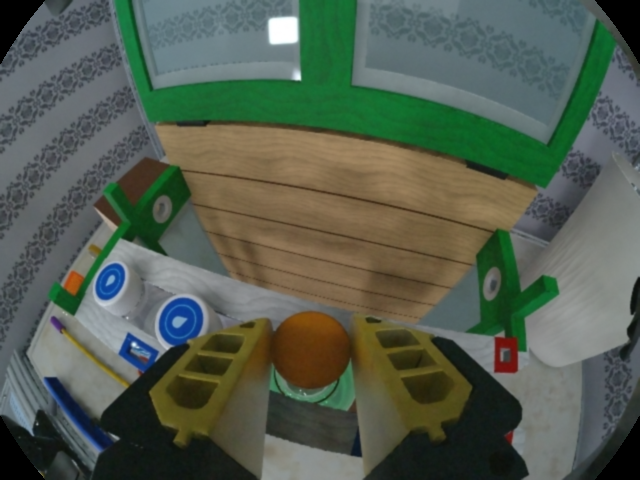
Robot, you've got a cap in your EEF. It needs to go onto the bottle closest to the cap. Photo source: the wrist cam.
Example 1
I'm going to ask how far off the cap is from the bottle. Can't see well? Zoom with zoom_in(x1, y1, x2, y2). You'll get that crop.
zoom_in(260, 290, 390, 420)
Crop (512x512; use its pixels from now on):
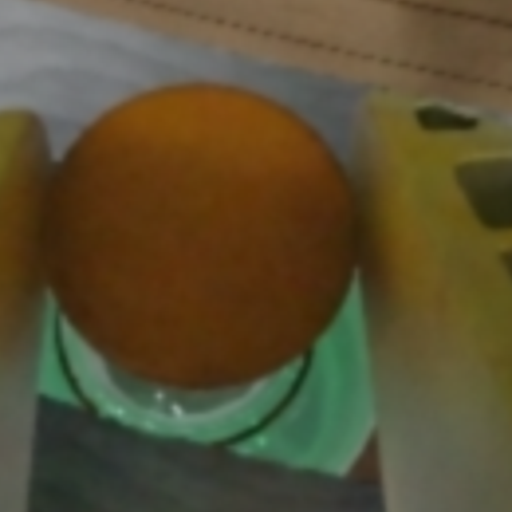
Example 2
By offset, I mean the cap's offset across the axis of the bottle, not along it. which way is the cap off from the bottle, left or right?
right
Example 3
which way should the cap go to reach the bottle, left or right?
left
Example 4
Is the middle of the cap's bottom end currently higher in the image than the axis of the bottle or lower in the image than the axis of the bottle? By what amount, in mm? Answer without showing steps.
higher, 6.7 mm
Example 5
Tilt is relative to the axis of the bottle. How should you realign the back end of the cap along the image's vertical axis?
Tilt it up
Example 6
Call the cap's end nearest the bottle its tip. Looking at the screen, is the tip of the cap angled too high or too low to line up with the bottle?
Too high
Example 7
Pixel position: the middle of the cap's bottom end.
[201, 248]
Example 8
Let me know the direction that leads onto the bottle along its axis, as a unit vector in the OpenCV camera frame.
[-0.01, 0.60, 0.80]
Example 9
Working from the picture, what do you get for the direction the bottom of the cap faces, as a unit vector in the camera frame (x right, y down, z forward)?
[-0.02, 0.55, 0.84]
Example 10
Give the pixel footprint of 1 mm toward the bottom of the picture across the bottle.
9.3
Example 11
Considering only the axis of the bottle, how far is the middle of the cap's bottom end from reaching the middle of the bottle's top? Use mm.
Unclear when looking along the axis: probably 0 to 7 mm. A side view would help.
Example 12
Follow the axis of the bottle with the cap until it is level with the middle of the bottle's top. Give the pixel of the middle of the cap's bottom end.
[201, 253]
